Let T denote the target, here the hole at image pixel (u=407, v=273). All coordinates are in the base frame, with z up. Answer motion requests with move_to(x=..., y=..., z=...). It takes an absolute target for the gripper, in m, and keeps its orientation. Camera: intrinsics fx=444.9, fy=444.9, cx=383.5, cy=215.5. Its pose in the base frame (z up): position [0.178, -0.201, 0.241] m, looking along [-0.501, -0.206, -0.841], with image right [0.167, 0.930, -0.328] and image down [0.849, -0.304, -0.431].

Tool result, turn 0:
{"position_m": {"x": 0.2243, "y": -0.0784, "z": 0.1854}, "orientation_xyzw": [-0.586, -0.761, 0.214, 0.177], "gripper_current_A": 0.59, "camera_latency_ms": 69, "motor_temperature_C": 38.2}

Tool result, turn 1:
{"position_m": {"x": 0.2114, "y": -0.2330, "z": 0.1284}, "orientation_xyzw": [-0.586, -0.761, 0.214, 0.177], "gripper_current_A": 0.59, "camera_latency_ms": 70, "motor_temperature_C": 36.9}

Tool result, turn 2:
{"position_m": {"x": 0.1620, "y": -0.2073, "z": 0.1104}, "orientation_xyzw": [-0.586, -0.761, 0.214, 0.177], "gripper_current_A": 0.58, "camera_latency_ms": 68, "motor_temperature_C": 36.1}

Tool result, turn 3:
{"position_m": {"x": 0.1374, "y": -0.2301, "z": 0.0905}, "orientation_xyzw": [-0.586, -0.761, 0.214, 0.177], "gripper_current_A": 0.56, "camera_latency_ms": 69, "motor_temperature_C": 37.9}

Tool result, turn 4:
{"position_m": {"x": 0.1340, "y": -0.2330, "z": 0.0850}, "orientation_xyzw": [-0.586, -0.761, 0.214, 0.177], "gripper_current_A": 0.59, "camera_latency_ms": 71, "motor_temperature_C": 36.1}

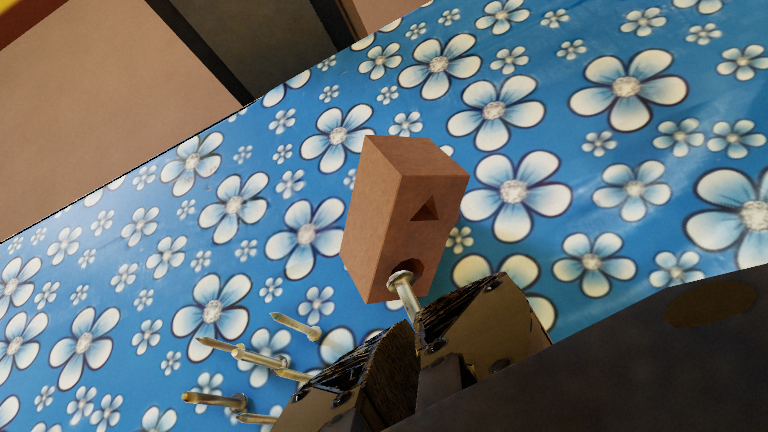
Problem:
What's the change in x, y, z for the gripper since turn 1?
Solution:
{"x": -0.0774, "y": 0.0000, "z": -0.0434}

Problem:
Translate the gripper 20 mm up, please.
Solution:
move_to(x=0.1340, y=-0.2330, z=0.1050)

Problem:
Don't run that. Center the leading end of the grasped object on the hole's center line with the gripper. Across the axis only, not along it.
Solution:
move_to(x=0.1358, y=-0.2292, z=0.0730)
